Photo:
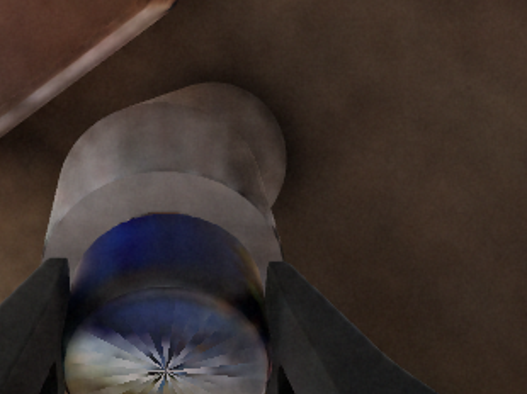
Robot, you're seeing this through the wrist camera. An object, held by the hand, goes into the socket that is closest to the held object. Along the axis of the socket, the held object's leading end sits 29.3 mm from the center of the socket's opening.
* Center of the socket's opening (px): (162,279)
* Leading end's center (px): (166,296)
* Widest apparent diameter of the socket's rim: 155 px
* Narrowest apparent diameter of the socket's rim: 130 px
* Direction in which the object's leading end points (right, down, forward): [0.00, -0.36, 0.93]
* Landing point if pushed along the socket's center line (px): (163,202)

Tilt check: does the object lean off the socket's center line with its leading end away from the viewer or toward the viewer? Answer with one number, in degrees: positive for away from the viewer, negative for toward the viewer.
-1.3

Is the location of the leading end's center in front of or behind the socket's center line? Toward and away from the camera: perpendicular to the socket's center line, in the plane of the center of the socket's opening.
In front

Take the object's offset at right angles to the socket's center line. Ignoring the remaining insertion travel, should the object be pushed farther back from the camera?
Yes.
